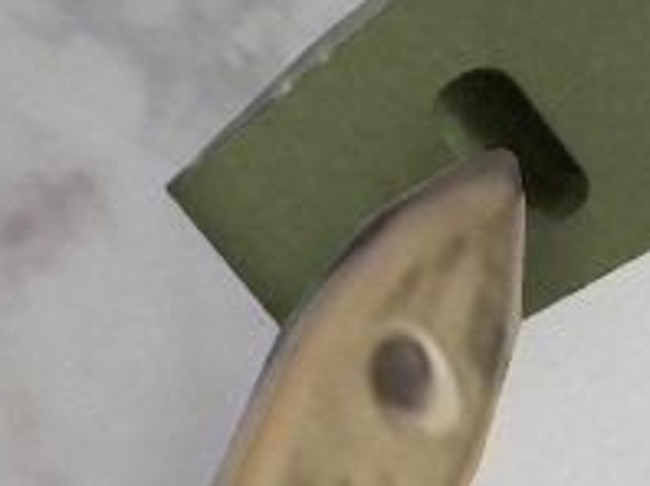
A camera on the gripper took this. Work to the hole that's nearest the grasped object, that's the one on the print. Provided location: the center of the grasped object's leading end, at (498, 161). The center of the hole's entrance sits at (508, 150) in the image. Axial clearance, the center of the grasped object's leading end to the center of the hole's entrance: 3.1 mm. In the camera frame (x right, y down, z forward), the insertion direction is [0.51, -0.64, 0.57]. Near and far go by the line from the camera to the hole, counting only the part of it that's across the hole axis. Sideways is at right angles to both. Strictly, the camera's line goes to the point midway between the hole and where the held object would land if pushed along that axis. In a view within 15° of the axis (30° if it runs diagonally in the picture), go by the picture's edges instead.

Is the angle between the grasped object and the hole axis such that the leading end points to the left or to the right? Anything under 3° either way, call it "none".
left
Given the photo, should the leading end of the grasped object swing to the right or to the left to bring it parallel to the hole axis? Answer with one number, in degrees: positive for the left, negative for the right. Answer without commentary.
-10
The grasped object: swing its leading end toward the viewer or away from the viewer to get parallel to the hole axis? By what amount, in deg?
6° away
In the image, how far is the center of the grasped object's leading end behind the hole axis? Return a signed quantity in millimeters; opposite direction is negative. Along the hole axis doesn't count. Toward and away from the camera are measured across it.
-0.5
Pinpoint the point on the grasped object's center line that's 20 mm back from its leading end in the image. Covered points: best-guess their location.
(434, 297)
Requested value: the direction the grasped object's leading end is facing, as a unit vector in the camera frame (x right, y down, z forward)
[0.40, -0.78, 0.47]
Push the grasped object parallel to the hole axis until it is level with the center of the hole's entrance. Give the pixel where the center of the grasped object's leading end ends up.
(510, 146)
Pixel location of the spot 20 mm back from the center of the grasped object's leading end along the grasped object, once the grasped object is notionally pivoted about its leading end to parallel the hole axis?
(414, 262)
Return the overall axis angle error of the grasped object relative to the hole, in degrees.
12
